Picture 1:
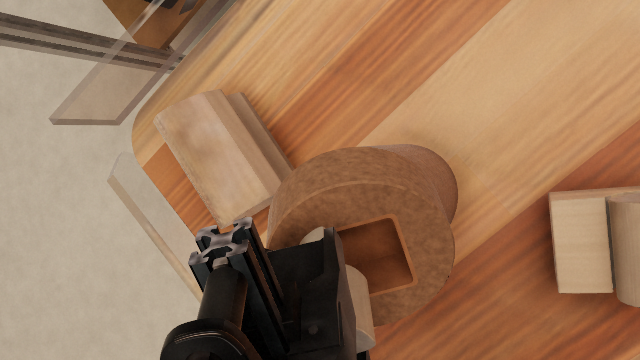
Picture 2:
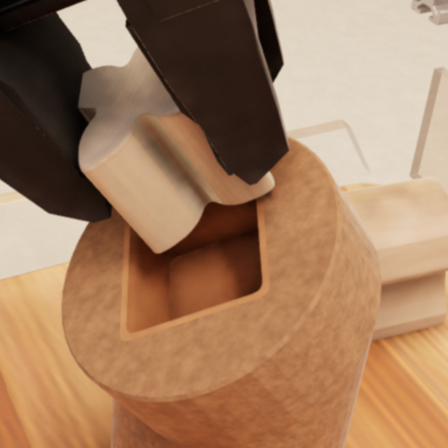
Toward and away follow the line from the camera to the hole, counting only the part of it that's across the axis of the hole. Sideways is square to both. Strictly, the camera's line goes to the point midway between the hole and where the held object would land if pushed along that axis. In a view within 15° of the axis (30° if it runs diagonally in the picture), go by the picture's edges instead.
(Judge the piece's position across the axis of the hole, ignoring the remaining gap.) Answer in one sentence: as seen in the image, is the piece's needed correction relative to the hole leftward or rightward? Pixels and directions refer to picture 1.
Its needed correction is rightward.
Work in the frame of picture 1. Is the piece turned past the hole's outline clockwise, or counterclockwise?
counterclockwise
